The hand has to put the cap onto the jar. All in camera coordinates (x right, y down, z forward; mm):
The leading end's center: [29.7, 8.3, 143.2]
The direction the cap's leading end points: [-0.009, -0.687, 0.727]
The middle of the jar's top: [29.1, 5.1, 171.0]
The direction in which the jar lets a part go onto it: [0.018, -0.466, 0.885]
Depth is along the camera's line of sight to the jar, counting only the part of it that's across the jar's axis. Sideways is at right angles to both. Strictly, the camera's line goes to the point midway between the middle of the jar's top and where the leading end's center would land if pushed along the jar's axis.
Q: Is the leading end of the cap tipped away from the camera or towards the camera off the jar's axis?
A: towards
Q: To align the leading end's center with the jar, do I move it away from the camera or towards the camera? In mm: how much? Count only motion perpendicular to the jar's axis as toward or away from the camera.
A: 9 mm away
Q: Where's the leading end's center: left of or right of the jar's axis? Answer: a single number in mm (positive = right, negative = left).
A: +4
